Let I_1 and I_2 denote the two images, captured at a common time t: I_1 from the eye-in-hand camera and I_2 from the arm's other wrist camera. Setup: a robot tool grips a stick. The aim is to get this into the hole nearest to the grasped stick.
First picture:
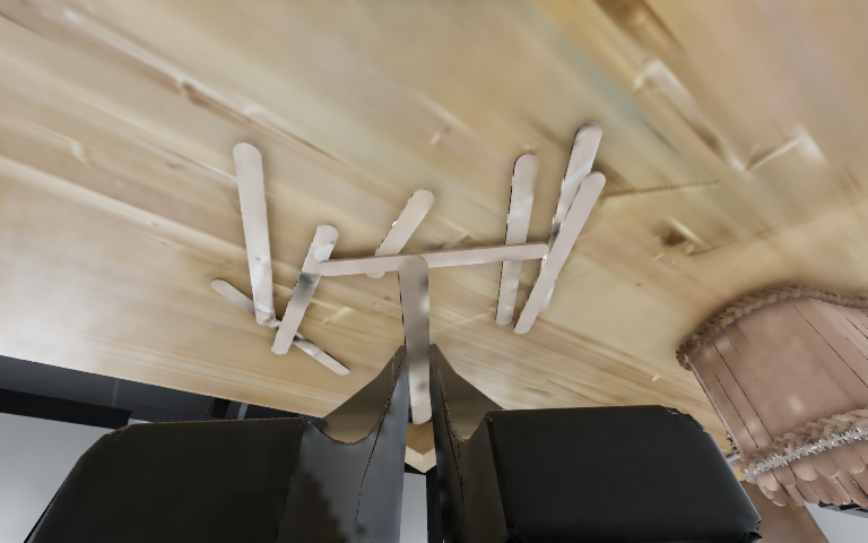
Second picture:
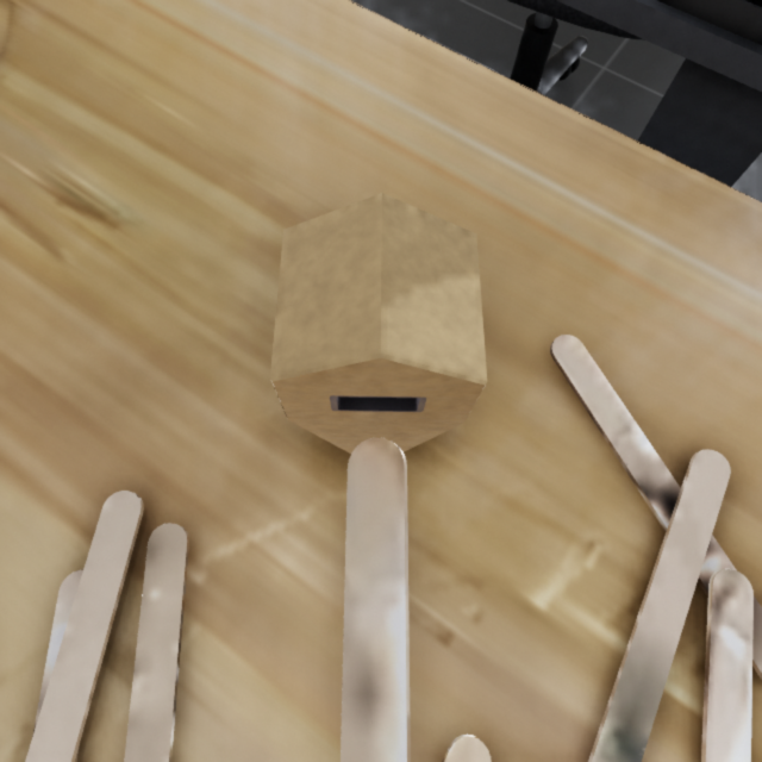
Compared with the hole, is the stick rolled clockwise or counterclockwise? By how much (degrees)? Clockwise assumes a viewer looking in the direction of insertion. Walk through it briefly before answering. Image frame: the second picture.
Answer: Across its leading end, its midline runs from (357, 439) to (397, 436)
Matched to the hole, that would run from (355, 438) to (398, 438)
So it's rolled about 19° counterclockwise
=> 19 deg counterclockwise
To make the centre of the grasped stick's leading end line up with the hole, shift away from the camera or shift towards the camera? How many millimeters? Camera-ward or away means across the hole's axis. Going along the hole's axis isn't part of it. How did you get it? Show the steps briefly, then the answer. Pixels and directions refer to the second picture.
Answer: The second picture: leading end at (377, 438), hole at (377, 404)
The first picture: leading end at (422, 421), hole at (422, 415)
Let g be the gap along the axis, d the offset away from the second picture's camera, and s the offset to the right in the second picture
s ≈ 0.0 mm
In the second picture it looks 5.7 mm out along the axis: 0.94 g + 0.34 d = 5.7
In the first picture it looks -3.3 mm out along the axis: 0.38 g + 0.93 d + 0.02 s = -3.3
Solving: g = 8.6 mm, d = -7.1 mm
=> 7.1 mm away
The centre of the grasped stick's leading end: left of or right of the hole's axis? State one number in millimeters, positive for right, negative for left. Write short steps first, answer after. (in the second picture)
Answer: Leading end at (377, 438), hole at (377, 404)
Gap along the axis ≈ 8.5 mm
Pushed straight in, it lands at (377, 390)
Its miss has a component of 0.3 px left
Scale that way ≈ 5.6 px/mm
Offset = 0.3 / 5.6 = 0.1 mm
=> -0.1
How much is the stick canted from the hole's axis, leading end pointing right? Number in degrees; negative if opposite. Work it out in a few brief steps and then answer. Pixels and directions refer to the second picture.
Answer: Leading end at (377, 438)
30 mm back along its center line: (375, 635)
If it were straight, that would be at (375, 636)
The difference has a component of 0.7 px right
At about 6.79 px/mm, that's 0.7 / 6.79 = 0.1 mm
Its rear end leans asin(0.1 / 30) = 0° that way
=> 0
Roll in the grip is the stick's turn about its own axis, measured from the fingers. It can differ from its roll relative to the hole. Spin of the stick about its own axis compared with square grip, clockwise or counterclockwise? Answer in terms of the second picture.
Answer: Counterclockwise
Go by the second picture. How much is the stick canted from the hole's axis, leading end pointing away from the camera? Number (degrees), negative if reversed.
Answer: -3
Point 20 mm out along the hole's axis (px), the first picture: (421, 399)
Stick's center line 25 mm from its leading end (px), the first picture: (420, 398)
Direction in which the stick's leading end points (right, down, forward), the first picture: [0.00, 0.73, 0.69]
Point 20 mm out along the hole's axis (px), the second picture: (376, 514)
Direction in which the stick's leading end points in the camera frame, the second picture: [0.00, -0.94, 0.33]
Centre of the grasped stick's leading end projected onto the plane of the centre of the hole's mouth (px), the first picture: (422, 428)
